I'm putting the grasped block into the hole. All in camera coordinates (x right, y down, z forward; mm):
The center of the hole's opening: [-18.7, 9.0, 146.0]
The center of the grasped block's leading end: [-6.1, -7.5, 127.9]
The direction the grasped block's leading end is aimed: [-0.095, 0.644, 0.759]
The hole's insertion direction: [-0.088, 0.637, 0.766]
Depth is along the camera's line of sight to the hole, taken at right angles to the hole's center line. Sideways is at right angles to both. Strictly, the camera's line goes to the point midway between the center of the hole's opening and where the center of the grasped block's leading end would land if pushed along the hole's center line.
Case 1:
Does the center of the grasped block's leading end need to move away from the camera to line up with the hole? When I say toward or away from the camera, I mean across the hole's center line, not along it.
No

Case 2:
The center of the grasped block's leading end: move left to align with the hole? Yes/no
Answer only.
Yes

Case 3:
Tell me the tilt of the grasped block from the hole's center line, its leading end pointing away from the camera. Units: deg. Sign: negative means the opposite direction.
-1
